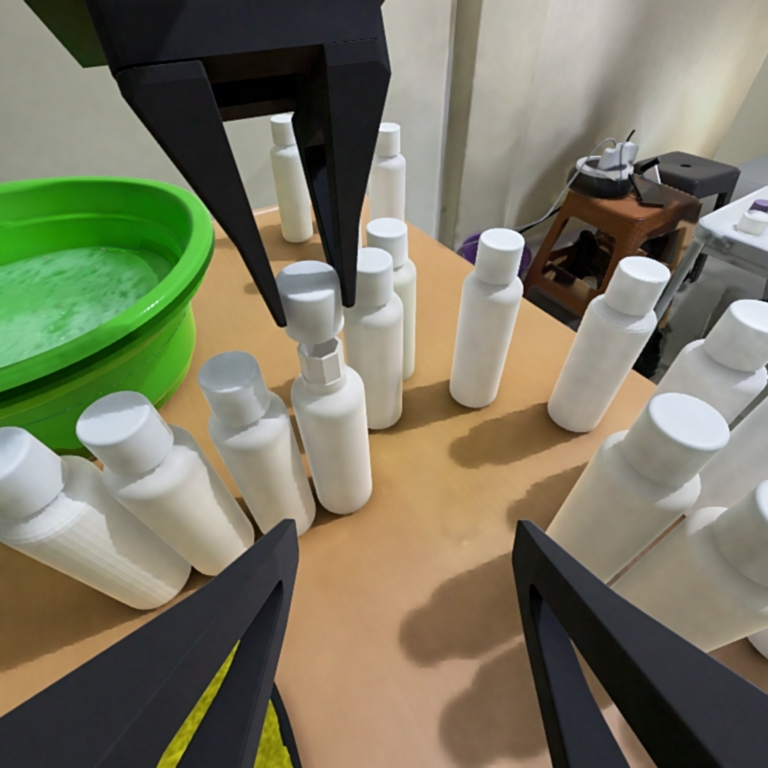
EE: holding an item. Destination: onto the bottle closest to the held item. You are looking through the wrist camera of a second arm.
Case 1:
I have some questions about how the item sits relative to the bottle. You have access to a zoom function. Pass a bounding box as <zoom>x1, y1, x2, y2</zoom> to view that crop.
<zoom>230, 250, 370, 390</zoom>
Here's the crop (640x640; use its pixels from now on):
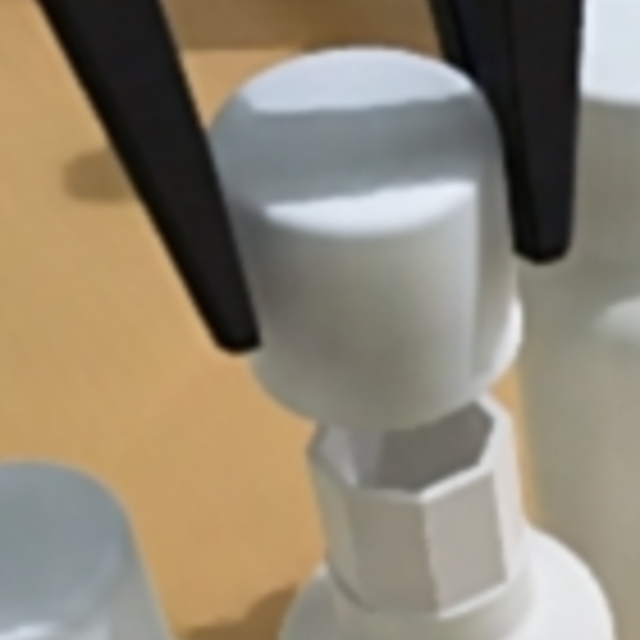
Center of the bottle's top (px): (408, 434)
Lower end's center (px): (384, 335)
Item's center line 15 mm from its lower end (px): (361, 206)
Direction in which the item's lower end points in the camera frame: [-0.01, 0.62, 0.79]
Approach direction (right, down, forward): [0.02, 0.69, 0.73]
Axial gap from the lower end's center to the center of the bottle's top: 12.5 mm
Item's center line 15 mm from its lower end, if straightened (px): (359, 196)

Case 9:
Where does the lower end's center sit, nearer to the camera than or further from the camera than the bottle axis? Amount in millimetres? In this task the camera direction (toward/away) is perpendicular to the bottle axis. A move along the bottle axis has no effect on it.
0.2 mm nearer

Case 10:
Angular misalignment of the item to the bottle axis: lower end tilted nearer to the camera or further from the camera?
Further

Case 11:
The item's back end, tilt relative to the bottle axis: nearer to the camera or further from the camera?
Nearer
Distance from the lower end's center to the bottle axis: 0.6 mm
